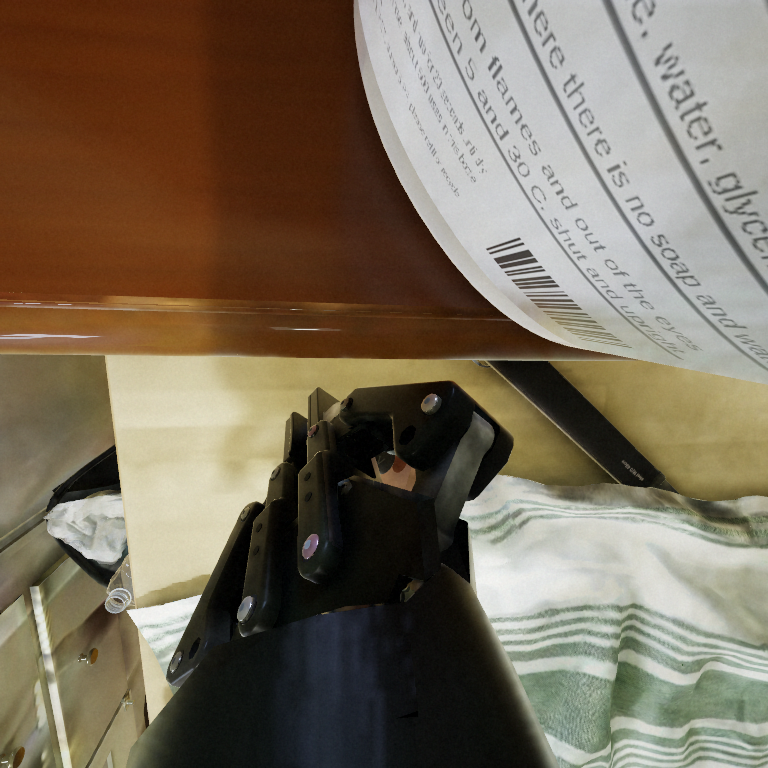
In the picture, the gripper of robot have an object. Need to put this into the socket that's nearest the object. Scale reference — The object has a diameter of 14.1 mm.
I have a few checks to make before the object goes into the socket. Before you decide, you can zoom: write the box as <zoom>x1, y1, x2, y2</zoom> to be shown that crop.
<zoom>350, 420, 450, 520</zoom>
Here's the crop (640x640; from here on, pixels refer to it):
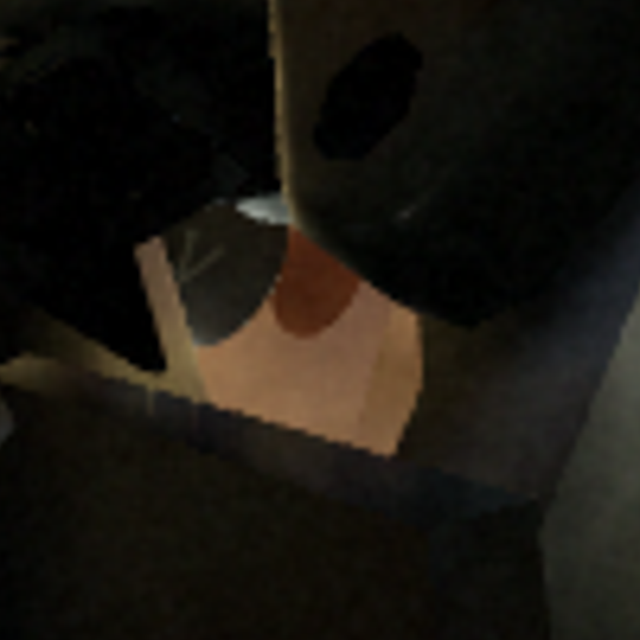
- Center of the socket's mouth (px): [320, 251]
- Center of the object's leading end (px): [245, 281]
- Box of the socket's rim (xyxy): [269, 167, 374, 338]
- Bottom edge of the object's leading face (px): [207, 353]
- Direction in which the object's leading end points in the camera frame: [0.73, 0.55, 0.41]
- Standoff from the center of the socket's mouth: 8 mm
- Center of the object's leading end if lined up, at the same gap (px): [248, 225]
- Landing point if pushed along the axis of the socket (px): [319, 307]
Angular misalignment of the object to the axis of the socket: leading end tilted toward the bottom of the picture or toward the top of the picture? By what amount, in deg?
Down, 11°
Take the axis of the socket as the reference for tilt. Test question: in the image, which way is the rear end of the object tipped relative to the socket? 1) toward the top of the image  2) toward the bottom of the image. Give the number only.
1
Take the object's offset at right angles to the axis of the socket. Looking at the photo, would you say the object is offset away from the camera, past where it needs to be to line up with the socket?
No
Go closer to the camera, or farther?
Farther.
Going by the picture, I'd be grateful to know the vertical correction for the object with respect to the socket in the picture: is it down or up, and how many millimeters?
Up, 4 mm
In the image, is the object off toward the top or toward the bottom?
Bottom
